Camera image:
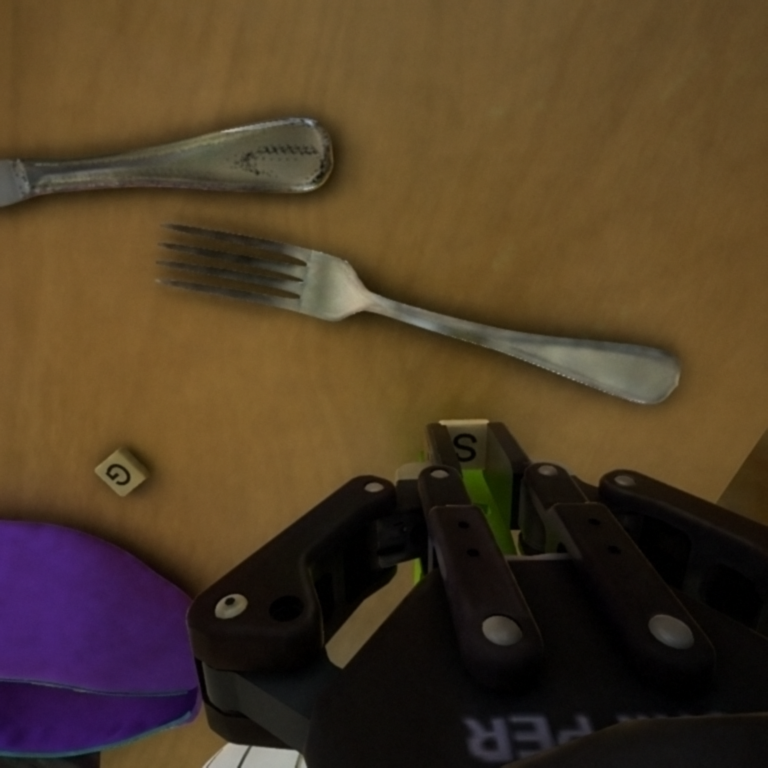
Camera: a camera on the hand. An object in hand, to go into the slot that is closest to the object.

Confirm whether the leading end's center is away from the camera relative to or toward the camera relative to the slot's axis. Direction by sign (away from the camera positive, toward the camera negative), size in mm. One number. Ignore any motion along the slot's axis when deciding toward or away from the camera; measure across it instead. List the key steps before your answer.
Leading end at (462, 468), slot at (462, 506)
Gap along the axis ≈ 12.5 mm
Pushed straight in, it lands at (458, 497)
Its miss has a component of 8.8 px away from the camera
Scale that way ≈ 1.44 px/mm
Offset = 8.8 / 1.44 = 6.1 mm
=> 6.1

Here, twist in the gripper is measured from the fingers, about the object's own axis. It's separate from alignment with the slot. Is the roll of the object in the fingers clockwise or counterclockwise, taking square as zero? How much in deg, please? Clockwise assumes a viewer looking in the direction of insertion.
1° counterclockwise

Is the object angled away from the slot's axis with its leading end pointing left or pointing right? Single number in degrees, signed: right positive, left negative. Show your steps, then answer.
Leading end at (462, 468)
10 mm back along its center line: (463, 443)
If it were straight, that would be at (465, 443)
The difference has a component of 2.3 px left
At about 2.78 px/mm, that's 2.3 / 2.78 = 0.8 mm
Its back end leans asin(0.8 / 10) = 5° that way, so its leading end points right
=> 5
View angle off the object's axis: 62°
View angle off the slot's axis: 58°
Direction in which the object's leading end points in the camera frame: [0.01, 0.95, 0.31]
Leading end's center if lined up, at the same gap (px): (466, 476)
